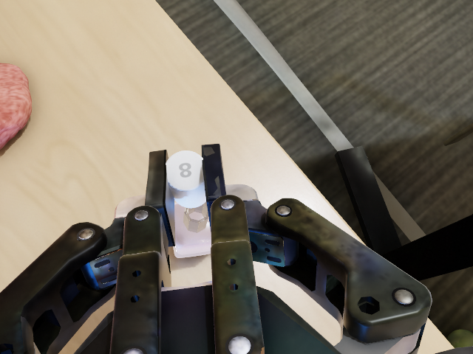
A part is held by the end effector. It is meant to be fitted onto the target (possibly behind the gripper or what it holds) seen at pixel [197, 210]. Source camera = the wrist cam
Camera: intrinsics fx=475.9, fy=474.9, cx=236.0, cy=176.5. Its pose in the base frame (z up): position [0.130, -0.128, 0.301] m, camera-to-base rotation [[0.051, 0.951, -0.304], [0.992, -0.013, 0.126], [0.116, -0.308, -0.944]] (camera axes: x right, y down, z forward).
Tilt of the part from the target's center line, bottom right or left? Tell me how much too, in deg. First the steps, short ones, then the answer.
Bottom at [191, 189]
20 mm back along its center line: [187, 175]
If it were straight, that would be at [192, 175]
The difference has a component of 5.5 px left
At about 2.45 px/mm, that's 5.5 / 2.45 = 2.2 mm
Its top leans asin(2.2 / 20) = 6° that way, so its bottom points right
Answer: 6 degrees right

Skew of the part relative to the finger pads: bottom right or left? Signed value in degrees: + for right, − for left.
0

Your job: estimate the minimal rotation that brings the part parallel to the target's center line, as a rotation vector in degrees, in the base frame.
[-6, -1, 0]

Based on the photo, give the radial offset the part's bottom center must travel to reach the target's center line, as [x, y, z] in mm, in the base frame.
[2.6, 3.8, 0.0]

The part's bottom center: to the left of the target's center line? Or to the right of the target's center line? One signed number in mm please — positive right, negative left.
-3.9

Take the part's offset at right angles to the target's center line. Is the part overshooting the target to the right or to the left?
left

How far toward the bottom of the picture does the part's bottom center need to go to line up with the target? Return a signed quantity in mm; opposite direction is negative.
2.4
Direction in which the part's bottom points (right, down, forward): [0.00, 0.29, 0.96]
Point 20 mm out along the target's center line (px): [199, 200]

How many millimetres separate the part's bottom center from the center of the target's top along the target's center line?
Hard to tell from nearly end-on: about 25 to 51 mm. A side view would settle it.
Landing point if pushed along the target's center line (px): [189, 205]
